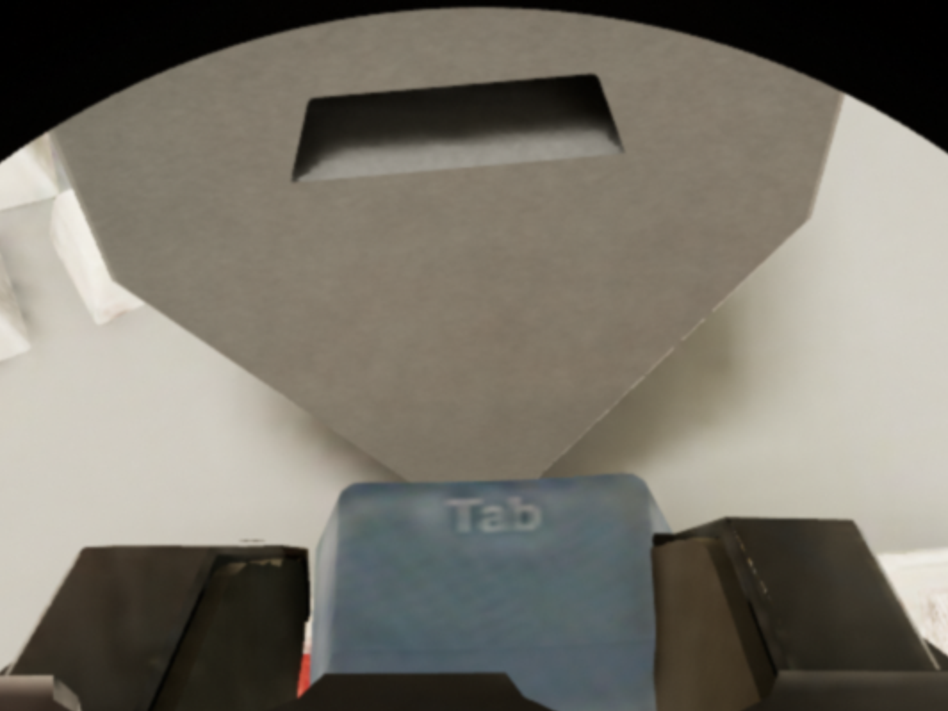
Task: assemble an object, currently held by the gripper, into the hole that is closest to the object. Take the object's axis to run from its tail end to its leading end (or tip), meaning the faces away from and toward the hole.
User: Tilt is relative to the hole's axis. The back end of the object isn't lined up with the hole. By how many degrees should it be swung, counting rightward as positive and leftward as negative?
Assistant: +3.3°
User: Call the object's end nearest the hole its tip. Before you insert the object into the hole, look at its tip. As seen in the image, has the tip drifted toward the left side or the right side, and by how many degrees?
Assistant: The right side, 3.3 degrees
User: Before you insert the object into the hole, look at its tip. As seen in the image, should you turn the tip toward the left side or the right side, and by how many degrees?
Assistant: The left side, 3.3 degrees
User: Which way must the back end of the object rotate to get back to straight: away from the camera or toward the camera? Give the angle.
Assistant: Away from the camera, 9.8°
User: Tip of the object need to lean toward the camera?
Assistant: Yes
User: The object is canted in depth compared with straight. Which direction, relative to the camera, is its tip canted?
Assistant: Away from the camera
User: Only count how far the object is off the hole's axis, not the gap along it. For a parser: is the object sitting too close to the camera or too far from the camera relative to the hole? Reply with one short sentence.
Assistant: It is too close to the camera.
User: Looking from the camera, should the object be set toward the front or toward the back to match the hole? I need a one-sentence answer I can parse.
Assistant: It should be set toward the back.
